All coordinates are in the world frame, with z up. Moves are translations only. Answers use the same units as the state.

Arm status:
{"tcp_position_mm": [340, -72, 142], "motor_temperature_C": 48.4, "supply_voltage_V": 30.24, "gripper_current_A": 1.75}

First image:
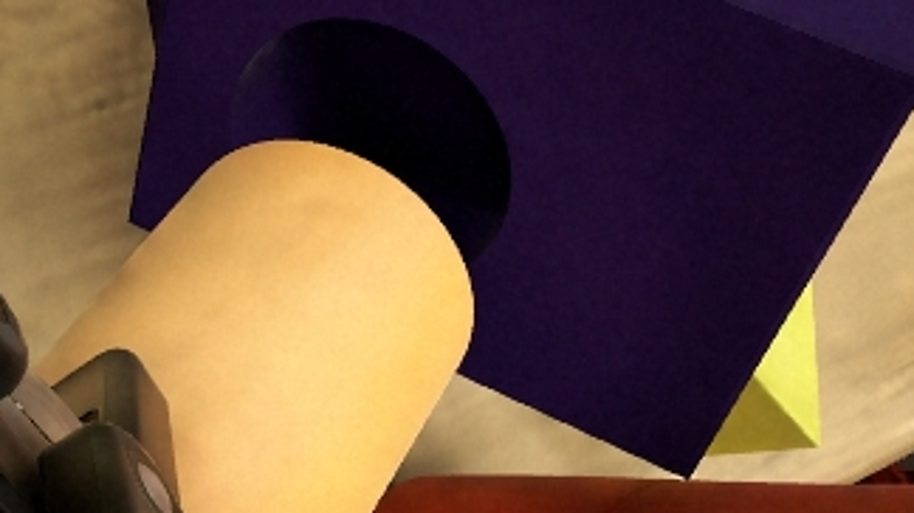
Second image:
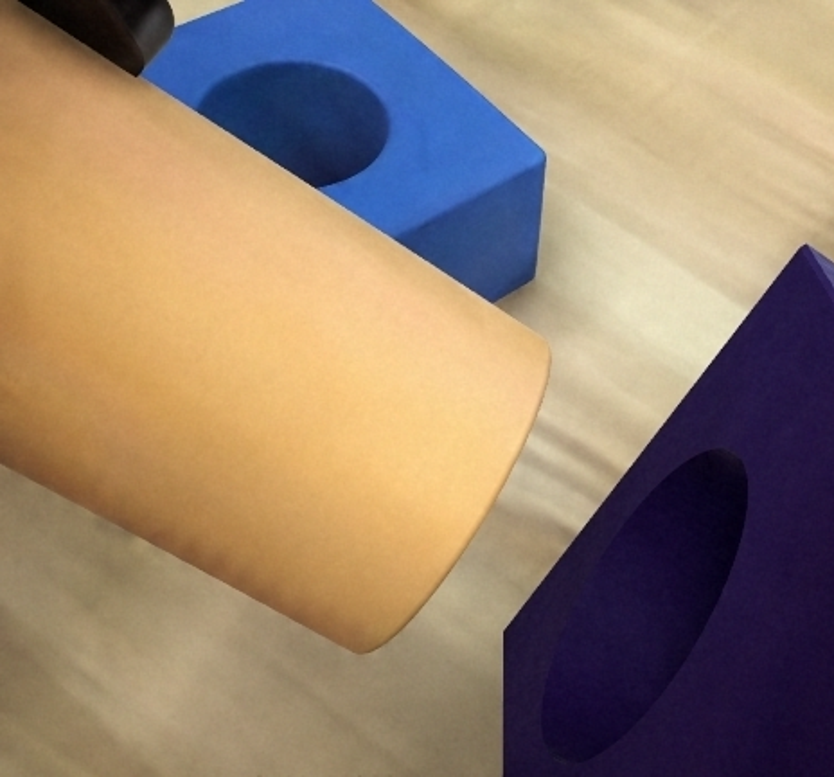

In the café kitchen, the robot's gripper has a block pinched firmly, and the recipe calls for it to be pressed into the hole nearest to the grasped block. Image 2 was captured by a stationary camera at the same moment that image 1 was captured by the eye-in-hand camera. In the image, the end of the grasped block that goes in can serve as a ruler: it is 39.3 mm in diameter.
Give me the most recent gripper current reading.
1.75 A
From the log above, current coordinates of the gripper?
[340, -72, 142]
